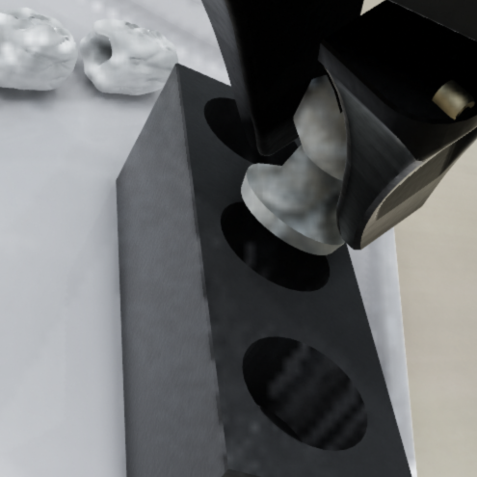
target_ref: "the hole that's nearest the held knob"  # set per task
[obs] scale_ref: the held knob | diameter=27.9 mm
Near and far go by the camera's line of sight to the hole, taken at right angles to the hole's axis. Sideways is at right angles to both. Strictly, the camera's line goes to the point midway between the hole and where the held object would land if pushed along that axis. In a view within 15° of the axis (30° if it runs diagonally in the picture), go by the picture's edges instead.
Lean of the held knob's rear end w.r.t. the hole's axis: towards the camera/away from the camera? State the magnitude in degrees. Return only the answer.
6° away
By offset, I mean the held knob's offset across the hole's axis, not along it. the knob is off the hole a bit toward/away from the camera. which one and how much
away, 8 mm
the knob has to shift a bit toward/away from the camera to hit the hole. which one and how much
toward, 8 mm
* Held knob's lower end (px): (288, 216)
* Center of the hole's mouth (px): (276, 245)
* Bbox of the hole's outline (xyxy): [220, 201, 329, 291]
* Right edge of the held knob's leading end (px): (335, 251)
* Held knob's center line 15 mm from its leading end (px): (326, 164)
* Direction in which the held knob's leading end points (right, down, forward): [-0.51, 0.65, 0.56]
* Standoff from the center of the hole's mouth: 4 mm
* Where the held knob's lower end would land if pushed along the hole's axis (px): (281, 228)
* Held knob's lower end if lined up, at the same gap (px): (284, 233)
